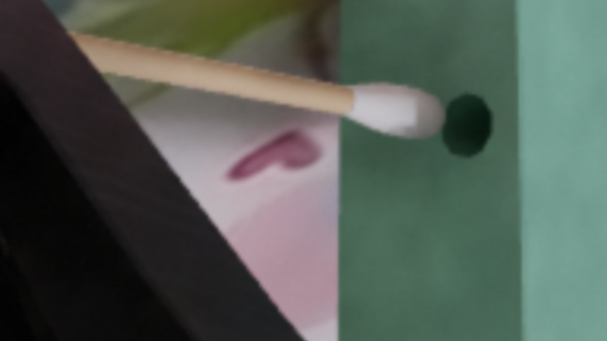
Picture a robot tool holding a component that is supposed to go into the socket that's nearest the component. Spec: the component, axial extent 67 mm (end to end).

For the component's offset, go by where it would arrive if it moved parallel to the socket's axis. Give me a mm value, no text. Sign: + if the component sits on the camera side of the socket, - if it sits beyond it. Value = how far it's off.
-2.8

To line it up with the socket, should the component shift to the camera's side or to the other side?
the camera's side

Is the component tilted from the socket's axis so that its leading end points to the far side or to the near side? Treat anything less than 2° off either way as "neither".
neither

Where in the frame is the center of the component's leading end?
[439, 118]

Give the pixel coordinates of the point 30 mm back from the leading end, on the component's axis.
[178, 68]

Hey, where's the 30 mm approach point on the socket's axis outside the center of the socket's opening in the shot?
[203, 77]

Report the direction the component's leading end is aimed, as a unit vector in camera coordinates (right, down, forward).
[0.66, 0.22, 0.72]

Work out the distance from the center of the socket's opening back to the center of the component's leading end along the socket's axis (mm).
0.2 mm

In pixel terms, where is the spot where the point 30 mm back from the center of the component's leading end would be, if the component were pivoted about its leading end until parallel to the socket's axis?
[174, 69]

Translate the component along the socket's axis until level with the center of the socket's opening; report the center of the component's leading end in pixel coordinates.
[440, 118]
